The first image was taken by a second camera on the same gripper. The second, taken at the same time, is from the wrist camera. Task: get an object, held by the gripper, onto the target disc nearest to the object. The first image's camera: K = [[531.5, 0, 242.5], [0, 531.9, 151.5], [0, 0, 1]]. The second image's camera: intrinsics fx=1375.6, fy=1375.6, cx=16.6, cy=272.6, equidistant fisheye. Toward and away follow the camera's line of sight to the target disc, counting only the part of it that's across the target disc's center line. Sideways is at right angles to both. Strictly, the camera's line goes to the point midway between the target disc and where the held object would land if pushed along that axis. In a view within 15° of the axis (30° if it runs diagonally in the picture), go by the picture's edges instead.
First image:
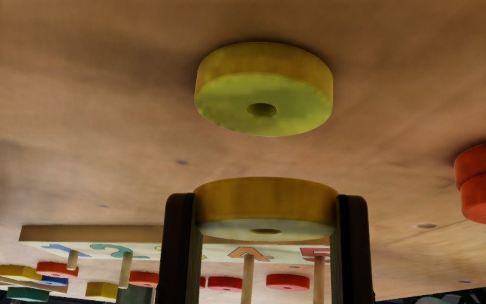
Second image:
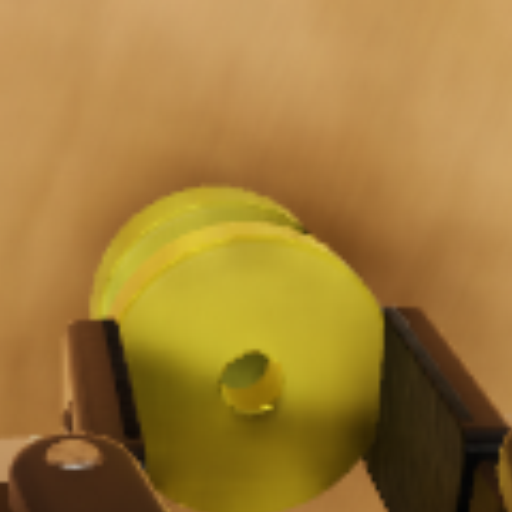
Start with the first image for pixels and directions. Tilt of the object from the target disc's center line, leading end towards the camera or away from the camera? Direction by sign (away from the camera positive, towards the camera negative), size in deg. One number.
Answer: -4
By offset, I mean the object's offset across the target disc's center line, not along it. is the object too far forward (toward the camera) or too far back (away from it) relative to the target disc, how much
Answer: too far back, 3 mm
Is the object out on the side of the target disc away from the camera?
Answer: Yes
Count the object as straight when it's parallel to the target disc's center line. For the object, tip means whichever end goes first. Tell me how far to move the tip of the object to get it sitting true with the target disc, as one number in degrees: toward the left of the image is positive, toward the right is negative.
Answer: -3°
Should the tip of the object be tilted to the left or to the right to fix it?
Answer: The tip should be tilted to the right.
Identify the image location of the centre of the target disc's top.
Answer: (262, 110)
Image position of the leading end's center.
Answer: (265, 194)
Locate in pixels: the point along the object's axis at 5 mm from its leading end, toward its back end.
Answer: (265, 214)
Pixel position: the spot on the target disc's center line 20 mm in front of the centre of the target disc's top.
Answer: (256, 183)
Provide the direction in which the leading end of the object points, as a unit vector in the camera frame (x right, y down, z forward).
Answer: [0.03, -0.95, 0.30]
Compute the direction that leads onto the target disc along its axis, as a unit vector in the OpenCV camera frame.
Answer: [0.08, -0.93, 0.37]
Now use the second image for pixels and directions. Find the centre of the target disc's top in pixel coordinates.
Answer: (221, 322)
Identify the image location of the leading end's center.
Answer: (239, 360)
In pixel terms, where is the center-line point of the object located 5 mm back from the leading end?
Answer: (245, 372)
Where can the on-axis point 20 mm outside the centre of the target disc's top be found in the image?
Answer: (252, 375)
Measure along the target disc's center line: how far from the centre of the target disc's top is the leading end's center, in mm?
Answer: 22 mm
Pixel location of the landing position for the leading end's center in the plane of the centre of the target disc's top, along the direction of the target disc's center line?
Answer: (206, 303)
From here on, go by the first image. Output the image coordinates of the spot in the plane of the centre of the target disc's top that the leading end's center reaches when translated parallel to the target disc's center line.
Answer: (271, 115)
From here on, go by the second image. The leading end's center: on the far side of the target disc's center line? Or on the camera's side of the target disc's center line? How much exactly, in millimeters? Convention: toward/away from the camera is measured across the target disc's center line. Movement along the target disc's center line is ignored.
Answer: 4 mm to the camera's side
